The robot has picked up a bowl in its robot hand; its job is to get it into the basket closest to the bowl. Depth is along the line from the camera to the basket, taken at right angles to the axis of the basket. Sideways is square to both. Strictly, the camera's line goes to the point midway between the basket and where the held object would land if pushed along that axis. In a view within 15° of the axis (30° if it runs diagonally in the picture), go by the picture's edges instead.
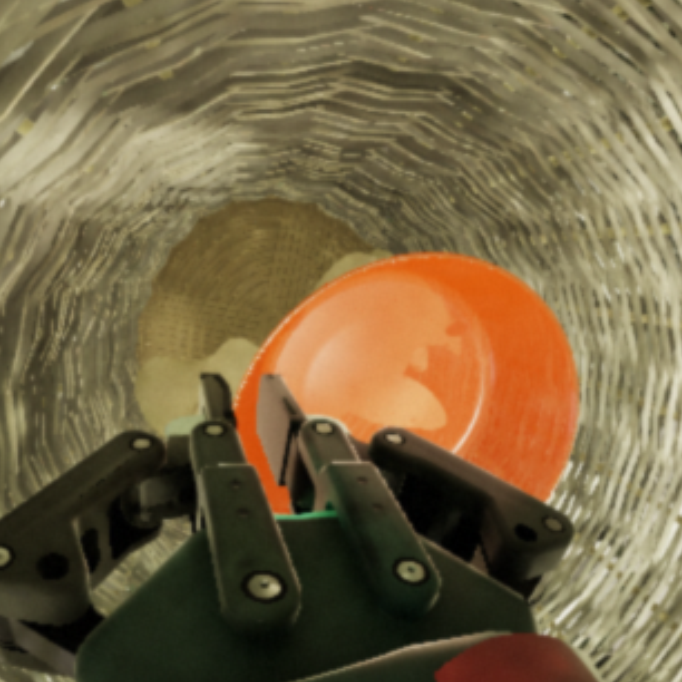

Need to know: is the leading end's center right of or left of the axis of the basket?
right
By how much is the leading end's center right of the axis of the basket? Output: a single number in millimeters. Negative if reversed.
22
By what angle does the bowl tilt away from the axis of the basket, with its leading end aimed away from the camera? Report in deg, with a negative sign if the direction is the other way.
-7
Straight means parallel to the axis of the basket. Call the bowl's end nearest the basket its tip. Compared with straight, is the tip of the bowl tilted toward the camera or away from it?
The tip is tilted 7° toward the camera.
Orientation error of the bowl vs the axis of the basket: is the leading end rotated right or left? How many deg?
0°
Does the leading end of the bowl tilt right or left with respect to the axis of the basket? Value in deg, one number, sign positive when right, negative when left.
0
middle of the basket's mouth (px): [331, 418]
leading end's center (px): [380, 394]
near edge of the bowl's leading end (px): [325, 288]
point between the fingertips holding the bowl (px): [237, 399]
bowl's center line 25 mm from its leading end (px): [399, 422]
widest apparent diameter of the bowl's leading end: 238 px
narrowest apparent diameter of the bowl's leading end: 213 px
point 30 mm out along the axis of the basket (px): [341, 447]
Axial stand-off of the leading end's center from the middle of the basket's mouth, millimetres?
Unclear at this size: roughly 0 to 19 mm. A closer look would settle it.
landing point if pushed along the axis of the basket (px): [376, 388]
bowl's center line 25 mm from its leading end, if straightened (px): [395, 416]
